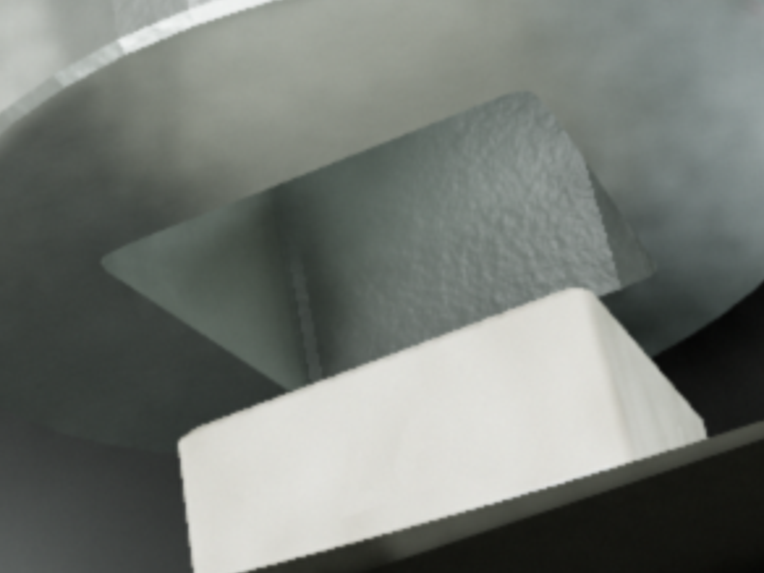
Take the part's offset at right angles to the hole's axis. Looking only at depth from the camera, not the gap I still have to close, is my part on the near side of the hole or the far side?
It's on the far side.

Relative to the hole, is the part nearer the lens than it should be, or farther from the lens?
Farther

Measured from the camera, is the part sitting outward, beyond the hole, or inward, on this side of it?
Outward

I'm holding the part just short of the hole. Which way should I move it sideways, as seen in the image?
Left.

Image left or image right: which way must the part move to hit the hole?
Image left
